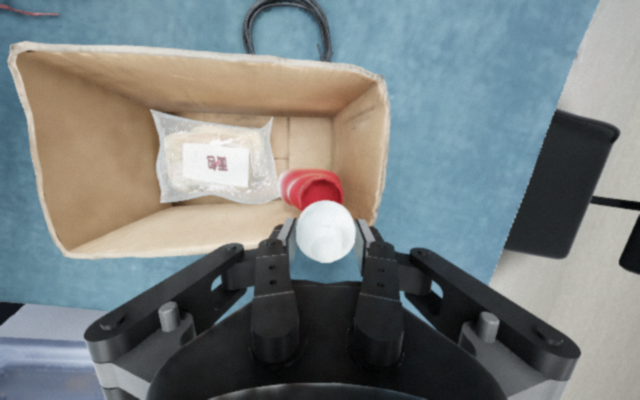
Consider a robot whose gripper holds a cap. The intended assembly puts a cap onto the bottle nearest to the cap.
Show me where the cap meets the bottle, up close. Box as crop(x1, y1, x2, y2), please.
crop(250, 160, 400, 310)
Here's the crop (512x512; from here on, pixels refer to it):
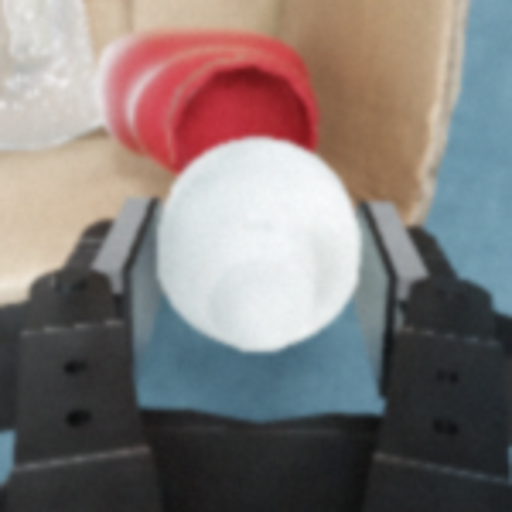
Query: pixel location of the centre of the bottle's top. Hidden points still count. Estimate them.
x=244, y=135
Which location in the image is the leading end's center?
x=258, y=229
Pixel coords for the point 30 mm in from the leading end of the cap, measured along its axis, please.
x=258, y=291
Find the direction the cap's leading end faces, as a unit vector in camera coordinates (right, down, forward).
[0.02, -0.25, 0.97]
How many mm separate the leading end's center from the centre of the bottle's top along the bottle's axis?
Hard to tell from nearly end-on: probably 11 to 30 mm. A side view would help.
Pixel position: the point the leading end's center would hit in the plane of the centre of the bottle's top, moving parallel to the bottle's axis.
x=245, y=209
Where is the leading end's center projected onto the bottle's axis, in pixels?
x=257, y=149
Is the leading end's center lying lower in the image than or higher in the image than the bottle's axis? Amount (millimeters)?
lower, 17.9 mm
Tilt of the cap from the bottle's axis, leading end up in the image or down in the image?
up
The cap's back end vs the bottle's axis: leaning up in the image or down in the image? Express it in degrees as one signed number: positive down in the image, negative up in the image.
4
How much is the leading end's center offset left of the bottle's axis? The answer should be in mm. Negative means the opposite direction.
-0.3
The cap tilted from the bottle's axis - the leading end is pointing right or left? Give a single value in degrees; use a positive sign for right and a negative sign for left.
11
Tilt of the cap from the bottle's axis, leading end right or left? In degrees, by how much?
right, 11 degrees
